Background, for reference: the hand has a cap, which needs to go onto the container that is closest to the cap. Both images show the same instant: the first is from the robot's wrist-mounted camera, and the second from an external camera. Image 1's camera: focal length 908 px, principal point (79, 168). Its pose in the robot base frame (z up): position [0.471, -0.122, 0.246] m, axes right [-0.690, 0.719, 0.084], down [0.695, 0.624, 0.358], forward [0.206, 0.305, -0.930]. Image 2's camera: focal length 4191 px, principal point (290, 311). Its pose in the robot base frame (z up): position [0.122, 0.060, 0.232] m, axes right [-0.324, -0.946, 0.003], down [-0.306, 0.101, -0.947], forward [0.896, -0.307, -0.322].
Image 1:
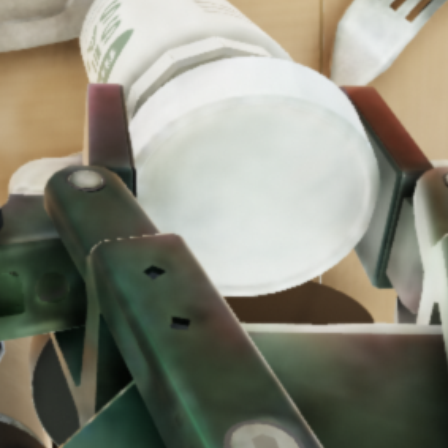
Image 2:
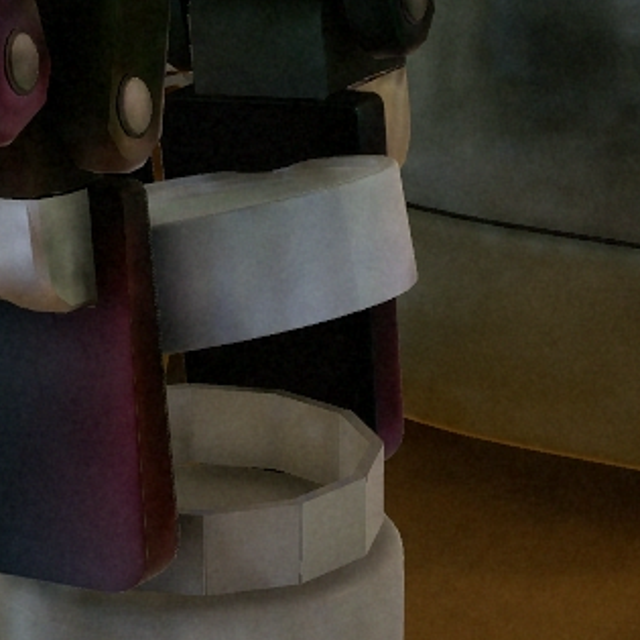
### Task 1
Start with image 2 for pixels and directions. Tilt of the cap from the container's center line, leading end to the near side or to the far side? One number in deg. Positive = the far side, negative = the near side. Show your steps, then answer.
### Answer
If it were straight, the cap would be seen about 71° from end-on
It's seen about 83° from end-on
Its tail end leans 83 - 71 = 12° to the far side, so its leading end points to the near side
Final answer: -12
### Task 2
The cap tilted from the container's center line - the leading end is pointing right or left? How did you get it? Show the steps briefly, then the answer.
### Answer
Leading end at (203, 319)
10 mm back along its center line: (184, 216)
If it were straight, that would be at (203, 219)
The difference has a component of 18.7 px left
At about 10.54 px/mm, that's 18.7 / 10.54 = 1.8 mm
Its tail end leans asin(1.8 / 10) = 10° that way, so its leading end points right
Final answer: Right
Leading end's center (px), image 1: (240, 162)
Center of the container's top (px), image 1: (221, 141)
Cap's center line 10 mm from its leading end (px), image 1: (248, 197)
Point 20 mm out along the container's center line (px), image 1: (249, 181)
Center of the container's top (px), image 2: (197, 446)
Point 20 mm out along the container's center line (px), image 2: (196, 249)
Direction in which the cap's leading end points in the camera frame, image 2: [0.18, 0.98, 0.13]
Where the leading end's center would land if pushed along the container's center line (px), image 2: (203, 448)
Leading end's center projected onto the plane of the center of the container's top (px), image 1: (222, 137)
